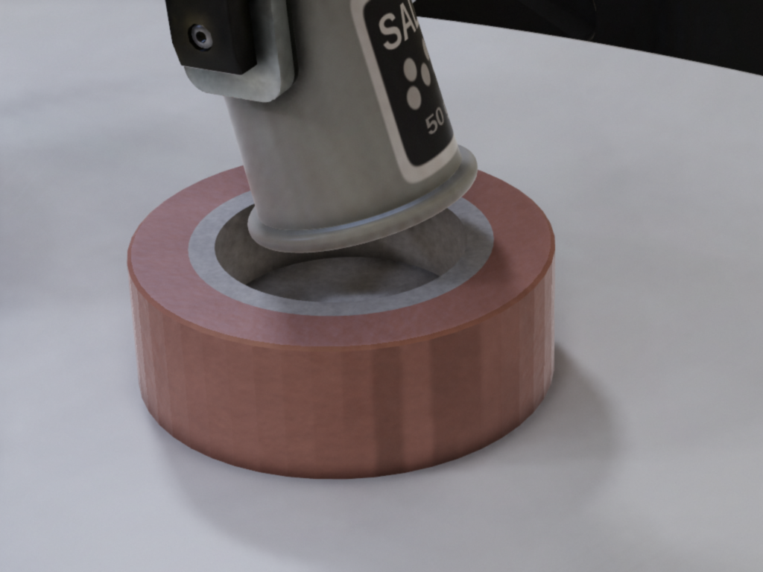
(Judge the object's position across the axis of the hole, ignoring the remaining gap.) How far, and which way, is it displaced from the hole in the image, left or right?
5.1 mm right
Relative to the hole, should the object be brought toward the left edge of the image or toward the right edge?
It should be brought toward the left edge.
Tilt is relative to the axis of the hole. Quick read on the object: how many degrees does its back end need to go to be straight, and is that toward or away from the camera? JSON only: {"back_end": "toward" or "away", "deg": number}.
{"back_end": "toward", "deg": 8}
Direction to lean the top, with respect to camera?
Toward the camera.
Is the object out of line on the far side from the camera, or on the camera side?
On the far side from the camera, 0.9 mm.
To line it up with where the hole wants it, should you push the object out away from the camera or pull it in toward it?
Pull in
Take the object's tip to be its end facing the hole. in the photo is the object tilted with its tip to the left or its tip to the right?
right
